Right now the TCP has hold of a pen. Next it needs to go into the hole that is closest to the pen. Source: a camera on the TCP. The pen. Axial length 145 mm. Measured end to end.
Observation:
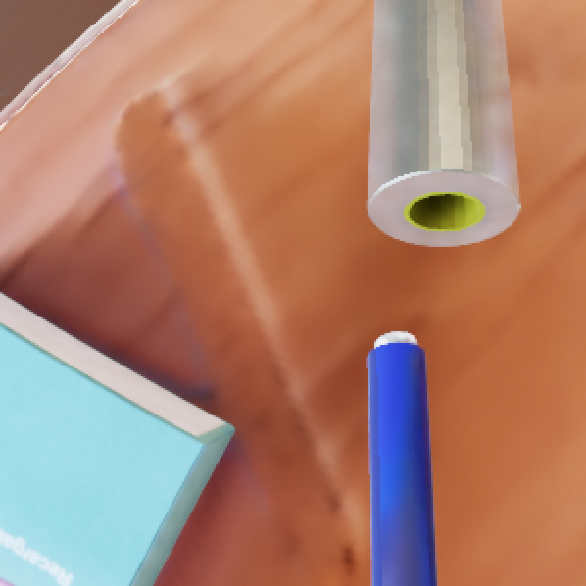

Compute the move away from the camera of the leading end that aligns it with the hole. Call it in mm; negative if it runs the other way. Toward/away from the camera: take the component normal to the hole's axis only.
4
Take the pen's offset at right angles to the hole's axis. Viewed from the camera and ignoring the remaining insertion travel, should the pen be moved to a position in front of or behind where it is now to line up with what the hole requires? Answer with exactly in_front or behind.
behind
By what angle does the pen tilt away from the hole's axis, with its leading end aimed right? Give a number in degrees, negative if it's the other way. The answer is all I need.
-2
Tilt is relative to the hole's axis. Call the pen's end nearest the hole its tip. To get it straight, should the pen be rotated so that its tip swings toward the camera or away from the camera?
Toward the camera
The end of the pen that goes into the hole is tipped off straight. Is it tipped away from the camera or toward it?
away
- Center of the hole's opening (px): (444, 212)
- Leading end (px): (396, 341)
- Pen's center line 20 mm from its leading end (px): (399, 457)
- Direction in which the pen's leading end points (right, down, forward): [-0.03, -0.84, 0.55]
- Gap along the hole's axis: 26 mm
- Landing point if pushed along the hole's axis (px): (397, 202)
